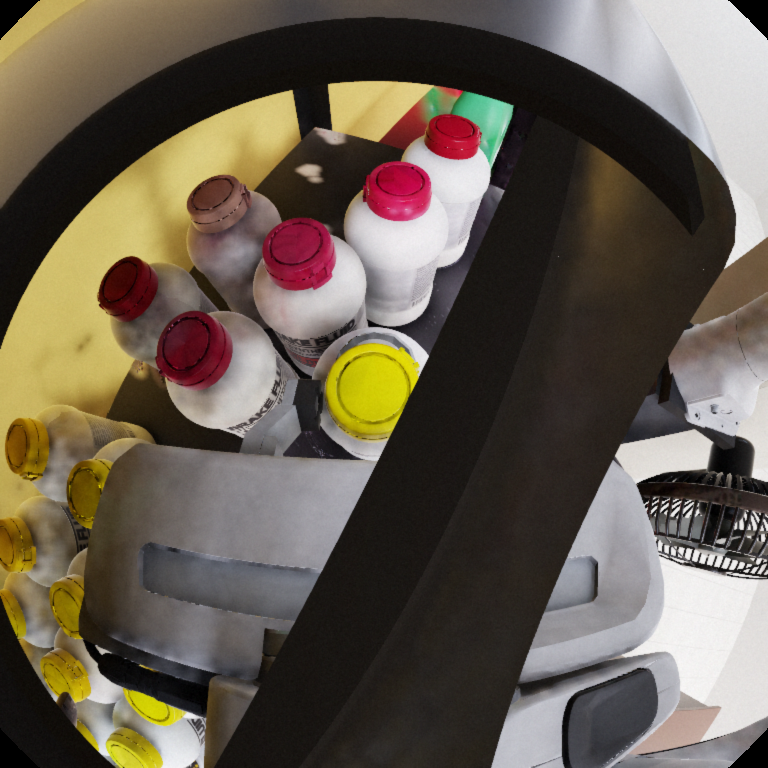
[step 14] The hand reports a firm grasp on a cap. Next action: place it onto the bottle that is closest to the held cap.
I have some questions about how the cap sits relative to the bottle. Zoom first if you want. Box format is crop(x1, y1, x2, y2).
crop(270, 300, 480, 510)
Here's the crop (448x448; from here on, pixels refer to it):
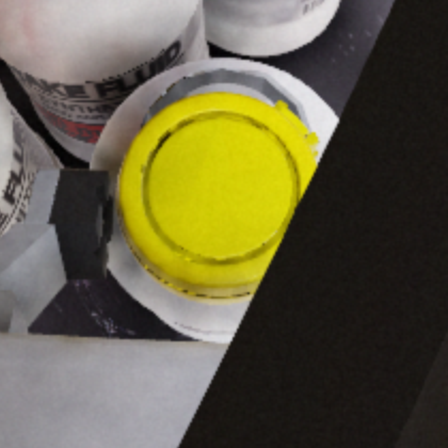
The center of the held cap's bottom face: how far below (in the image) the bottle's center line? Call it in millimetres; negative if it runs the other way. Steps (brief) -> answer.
Lower end at (223, 201), bottle at (224, 146)
Gap along the axis ≈ 1.6 mm
Pushed straight on, it lands at (223, 203)
Its miss has a component of 56.2 px toward the bottom of the picture
Scale that way ≈ 4.32 px/mm
Offset = 56.2 / 4.32 = 13.0 mm
Answer: 13.0
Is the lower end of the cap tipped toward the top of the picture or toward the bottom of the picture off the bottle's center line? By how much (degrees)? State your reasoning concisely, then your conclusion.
Lower end at (223, 201)
10 mm back along its center line: (223, 191)
If it were straight, that would be at (223, 190)
The difference has a component of 0.3 px toward the bottom of the picture
At about 4.7 px/mm, that's 0.3 / 4.7 = 0.1 mm
Its top leans asin(0.1 / 10) = 1° that way, so its lower end points toward the top of the picture
Answer: 1 deg up
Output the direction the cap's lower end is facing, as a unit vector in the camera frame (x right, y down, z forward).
[-0.03, 0.24, 0.97]
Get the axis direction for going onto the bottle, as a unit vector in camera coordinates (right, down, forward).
[-0.02, 0.25, 0.97]
